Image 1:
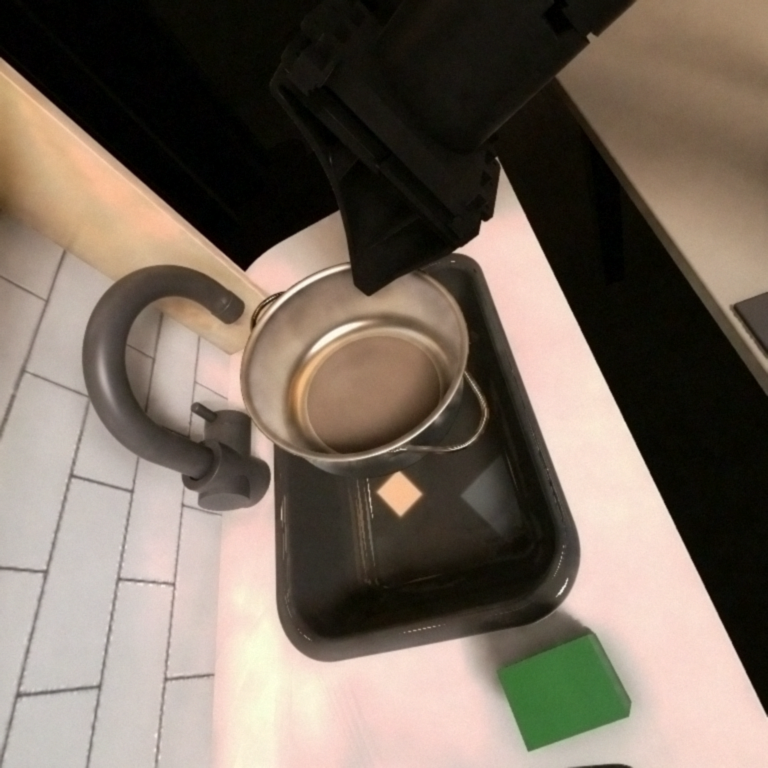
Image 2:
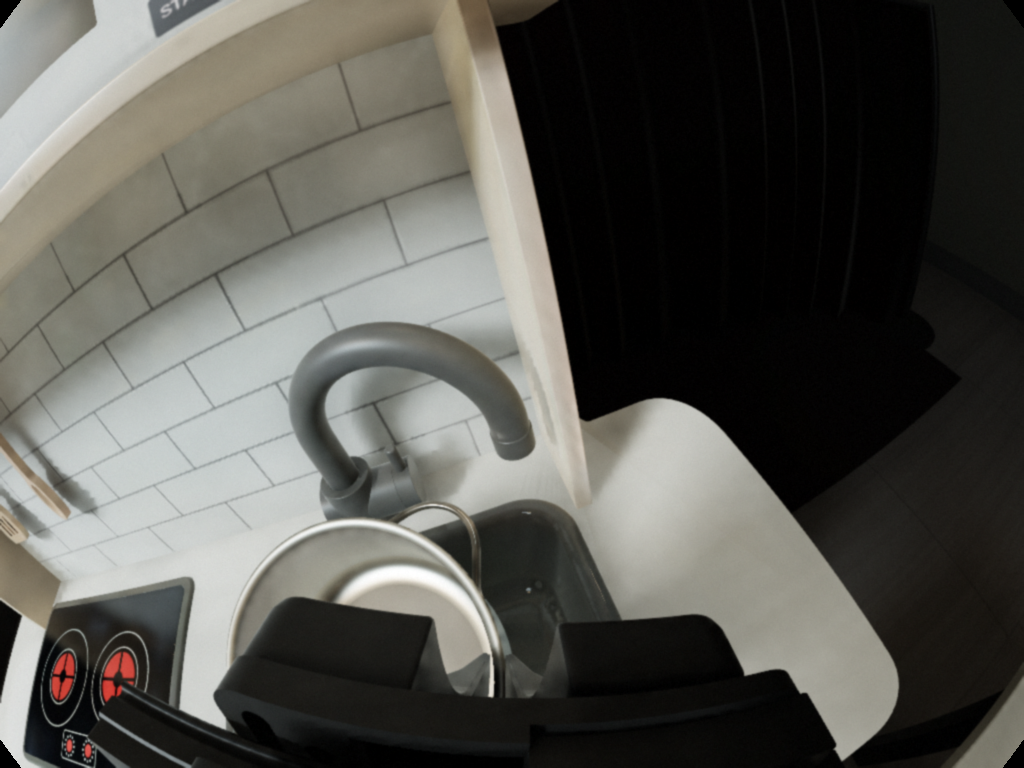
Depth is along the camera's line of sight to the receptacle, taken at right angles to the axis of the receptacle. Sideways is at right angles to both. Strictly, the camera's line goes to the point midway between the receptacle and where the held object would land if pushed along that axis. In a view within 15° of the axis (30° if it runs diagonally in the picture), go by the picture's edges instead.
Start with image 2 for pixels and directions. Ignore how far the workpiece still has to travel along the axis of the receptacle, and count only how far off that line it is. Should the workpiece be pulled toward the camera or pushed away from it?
pushed
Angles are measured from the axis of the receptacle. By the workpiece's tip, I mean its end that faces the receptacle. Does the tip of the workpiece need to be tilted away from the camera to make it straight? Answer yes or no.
no
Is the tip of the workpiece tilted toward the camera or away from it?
away
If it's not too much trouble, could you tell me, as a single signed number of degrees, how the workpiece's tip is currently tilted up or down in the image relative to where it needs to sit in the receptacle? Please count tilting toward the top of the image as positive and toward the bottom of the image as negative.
+13°
